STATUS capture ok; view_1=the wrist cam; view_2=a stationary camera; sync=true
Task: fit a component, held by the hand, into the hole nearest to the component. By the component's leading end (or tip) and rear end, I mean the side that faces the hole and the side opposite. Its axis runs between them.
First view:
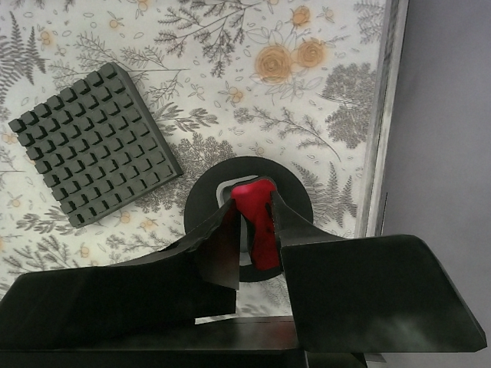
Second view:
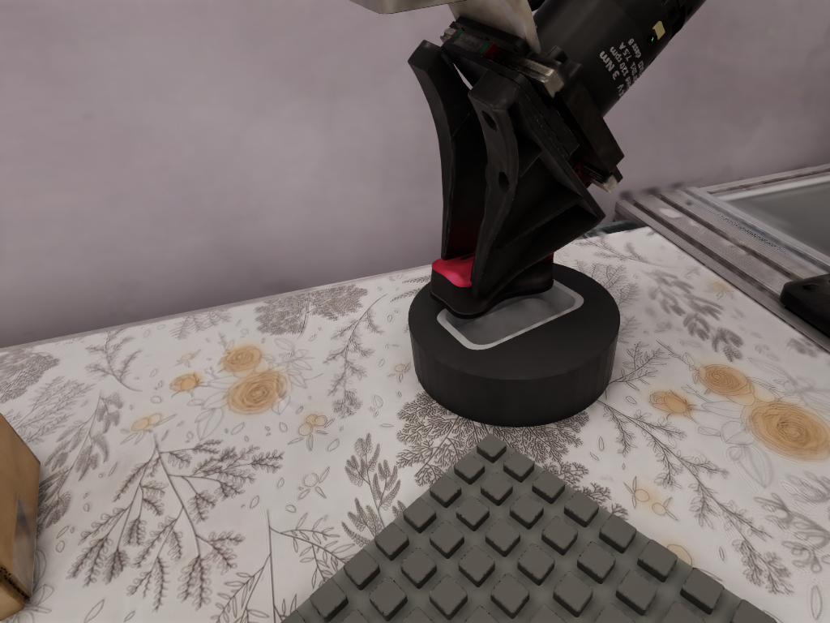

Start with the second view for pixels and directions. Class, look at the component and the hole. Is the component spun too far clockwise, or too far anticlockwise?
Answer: anticlockwise
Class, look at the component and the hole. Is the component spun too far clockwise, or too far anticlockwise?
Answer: anticlockwise
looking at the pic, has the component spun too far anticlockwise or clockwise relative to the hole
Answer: anticlockwise
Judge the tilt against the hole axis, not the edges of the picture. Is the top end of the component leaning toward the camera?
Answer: No
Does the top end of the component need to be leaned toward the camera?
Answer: Yes
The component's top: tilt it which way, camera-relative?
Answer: Toward the camera.
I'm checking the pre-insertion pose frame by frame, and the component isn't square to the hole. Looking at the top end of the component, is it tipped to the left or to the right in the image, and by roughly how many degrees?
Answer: To the right, about 5°
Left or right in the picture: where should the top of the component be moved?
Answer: Left
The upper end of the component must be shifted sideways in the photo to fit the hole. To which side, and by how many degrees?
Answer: Left, 5°
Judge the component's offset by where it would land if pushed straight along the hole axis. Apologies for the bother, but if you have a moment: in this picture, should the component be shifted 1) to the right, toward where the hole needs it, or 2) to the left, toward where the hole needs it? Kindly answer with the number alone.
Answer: 1
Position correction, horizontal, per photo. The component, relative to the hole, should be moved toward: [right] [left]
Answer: Right
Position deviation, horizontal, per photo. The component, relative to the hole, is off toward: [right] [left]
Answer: Left
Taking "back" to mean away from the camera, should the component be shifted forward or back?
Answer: forward
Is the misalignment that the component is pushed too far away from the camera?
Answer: Yes
